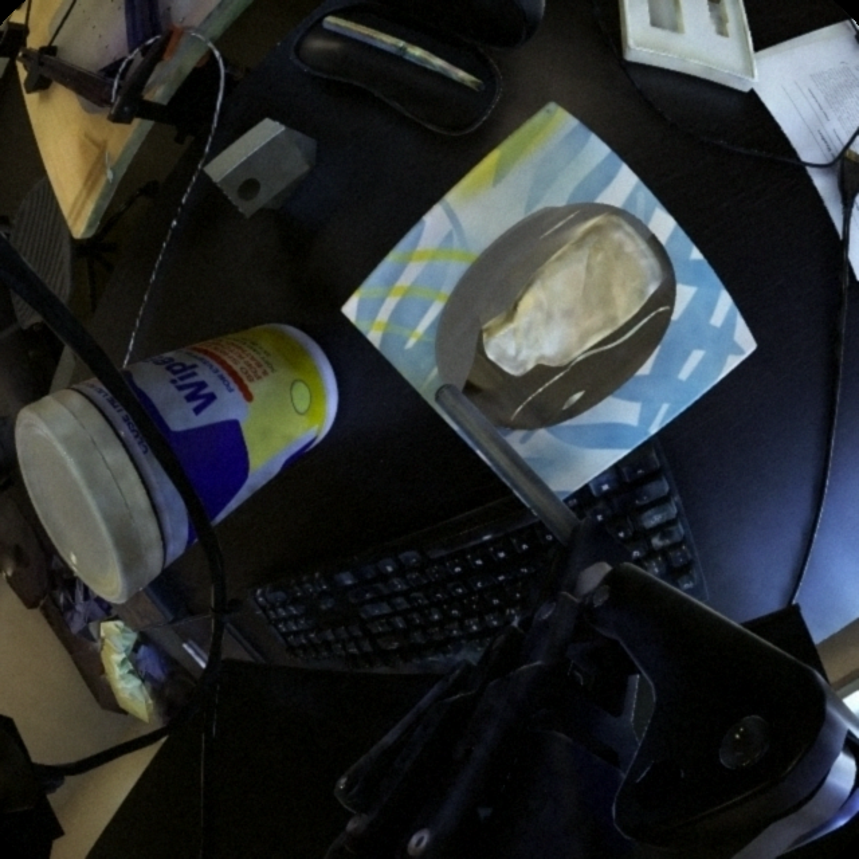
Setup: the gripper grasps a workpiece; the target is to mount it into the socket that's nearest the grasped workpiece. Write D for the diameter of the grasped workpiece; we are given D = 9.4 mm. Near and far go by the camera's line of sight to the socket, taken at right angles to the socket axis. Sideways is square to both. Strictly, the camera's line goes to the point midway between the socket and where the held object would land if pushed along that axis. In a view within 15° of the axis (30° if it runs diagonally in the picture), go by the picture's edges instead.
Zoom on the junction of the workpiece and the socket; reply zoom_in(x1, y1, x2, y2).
zoom_in(130, 140, 480, 490)
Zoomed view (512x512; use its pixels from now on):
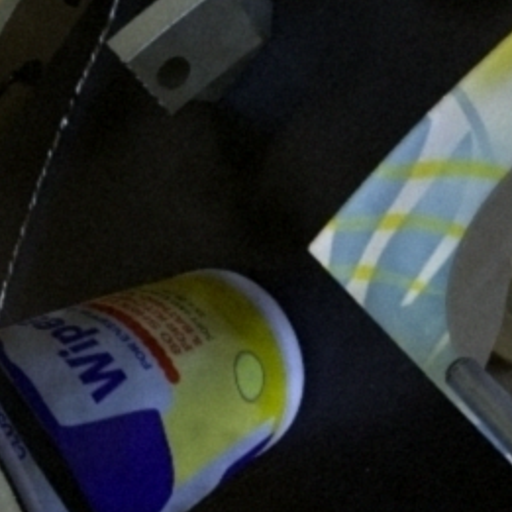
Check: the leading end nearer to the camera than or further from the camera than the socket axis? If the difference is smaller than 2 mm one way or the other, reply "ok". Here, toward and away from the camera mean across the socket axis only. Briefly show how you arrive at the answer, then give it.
Leading end at (454, 365), socket at (173, 73)
Gap along the axis ≈ 174.3 mm
Pushed straight in, it lands at (174, 81)
Its miss has a component of 6.3 px further from the camera
Scale that way ≈ 1.95 px/mm
Offset = 6.3 / 1.95 = 3.2 mm
=> Further
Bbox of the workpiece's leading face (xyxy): [440, 352, 467, 377]
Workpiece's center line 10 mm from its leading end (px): (480, 393)
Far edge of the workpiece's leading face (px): (458, 369)
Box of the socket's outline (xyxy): [156, 56, 190, 89]
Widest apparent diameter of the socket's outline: 37 px
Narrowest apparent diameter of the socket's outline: 29 px
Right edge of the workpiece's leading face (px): (466, 353)
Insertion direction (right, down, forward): [-0.64, -0.71, 0.30]
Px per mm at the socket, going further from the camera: 2.0
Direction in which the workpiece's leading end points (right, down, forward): [-0.62, -0.71, 0.32]
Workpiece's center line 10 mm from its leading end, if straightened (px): (480, 393)
